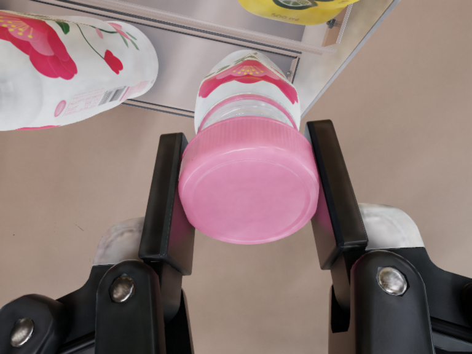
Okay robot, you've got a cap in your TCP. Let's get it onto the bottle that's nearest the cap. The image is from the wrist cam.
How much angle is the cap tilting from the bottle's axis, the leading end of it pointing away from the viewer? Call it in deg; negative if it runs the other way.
-15.1
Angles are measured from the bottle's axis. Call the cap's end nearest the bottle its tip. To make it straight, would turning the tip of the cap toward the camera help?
No
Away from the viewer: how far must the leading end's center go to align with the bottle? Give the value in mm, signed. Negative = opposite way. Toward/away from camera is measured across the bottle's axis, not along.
0.4
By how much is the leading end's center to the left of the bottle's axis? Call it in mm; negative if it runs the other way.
0.1
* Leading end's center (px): (247, 176)
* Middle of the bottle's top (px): (247, 161)
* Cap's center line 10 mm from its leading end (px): (248, 200)
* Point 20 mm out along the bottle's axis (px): (248, 189)
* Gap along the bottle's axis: 12.6 mm
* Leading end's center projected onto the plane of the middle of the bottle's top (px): (247, 160)
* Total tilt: 15.1 degrees
